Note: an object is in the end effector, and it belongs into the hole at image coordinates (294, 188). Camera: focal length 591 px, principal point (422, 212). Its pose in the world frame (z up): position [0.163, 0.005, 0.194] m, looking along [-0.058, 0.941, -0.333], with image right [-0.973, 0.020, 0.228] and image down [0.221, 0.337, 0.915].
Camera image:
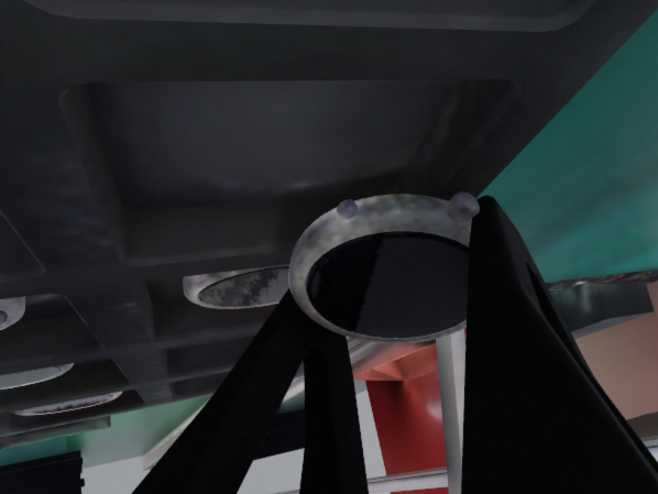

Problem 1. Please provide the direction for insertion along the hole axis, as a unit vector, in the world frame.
[0.00, 0.00, -1.00]
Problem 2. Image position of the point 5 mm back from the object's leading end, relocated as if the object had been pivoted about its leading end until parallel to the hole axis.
(404, 283)
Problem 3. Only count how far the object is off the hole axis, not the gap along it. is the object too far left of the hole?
no
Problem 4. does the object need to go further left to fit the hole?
yes
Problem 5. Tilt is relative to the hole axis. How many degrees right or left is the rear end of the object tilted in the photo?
10.6° left.
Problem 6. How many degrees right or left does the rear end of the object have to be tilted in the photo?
10.6° right.
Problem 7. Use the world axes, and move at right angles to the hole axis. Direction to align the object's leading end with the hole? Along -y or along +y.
-y
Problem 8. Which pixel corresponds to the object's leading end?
(399, 260)
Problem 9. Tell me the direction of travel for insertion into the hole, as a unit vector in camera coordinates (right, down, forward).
[-0.23, -0.92, 0.33]
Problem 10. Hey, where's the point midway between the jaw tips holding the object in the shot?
(400, 256)
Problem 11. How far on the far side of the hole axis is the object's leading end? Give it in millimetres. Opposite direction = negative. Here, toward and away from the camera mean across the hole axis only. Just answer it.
24.8
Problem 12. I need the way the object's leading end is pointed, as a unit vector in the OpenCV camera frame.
[-0.05, -0.74, 0.67]
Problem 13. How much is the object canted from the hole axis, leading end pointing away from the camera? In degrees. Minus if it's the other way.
22.0
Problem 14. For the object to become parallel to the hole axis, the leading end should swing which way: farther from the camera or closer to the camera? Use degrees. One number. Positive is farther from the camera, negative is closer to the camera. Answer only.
-22.0
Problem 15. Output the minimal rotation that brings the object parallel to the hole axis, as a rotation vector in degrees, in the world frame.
[-22, -9, 0]
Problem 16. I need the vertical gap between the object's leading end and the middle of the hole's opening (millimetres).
10.2
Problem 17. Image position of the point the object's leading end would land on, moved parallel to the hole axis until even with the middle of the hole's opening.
(389, 217)
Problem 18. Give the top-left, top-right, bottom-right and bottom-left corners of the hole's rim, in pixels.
(54, 84), (528, 80), (403, 236), (124, 267)
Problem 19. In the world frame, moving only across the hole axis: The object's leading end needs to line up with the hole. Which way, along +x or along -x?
+x
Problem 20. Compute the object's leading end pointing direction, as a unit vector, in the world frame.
[-0.16, 0.38, -0.91]
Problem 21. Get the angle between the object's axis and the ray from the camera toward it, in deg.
52.5
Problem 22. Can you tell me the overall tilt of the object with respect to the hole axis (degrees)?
24.3
